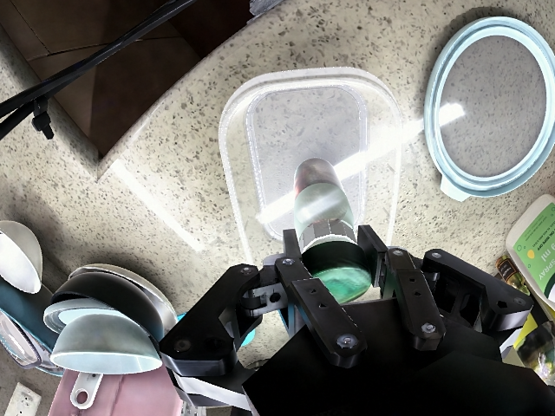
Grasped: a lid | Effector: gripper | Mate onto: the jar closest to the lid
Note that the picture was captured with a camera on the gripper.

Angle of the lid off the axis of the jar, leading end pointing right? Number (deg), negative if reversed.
-1

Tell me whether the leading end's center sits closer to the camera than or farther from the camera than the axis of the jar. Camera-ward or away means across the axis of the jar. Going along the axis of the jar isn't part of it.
Closer

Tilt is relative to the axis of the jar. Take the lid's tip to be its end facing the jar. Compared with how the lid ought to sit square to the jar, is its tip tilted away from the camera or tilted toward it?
Toward it

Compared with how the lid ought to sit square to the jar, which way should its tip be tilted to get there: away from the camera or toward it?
Away from the camera
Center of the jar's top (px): [330, 257]
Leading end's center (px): [330, 264]
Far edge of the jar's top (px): [333, 276]
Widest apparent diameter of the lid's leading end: 71 px
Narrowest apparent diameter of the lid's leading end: 42 px
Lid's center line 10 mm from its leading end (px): [333, 278]
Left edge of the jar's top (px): [301, 262]
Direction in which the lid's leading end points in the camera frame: [-0.04, -0.67, 0.74]
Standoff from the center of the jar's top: 8.5 mm
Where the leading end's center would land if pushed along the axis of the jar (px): [329, 254]
